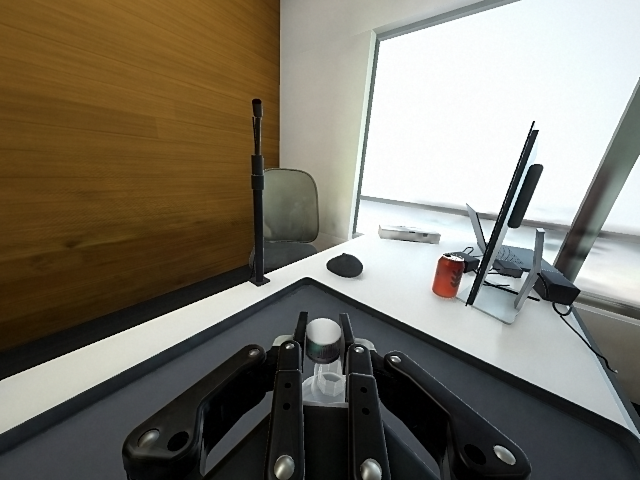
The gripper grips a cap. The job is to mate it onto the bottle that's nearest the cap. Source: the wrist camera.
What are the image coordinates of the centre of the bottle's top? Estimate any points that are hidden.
(332, 370)
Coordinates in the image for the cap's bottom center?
(322, 348)
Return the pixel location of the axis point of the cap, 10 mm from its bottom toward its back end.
(323, 337)
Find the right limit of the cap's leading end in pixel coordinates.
(341, 350)
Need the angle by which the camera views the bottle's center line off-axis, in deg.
40°
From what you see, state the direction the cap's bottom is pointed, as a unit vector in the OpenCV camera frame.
[-0.05, 0.94, 0.34]
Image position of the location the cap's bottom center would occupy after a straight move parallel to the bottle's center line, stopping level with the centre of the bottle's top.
(320, 369)
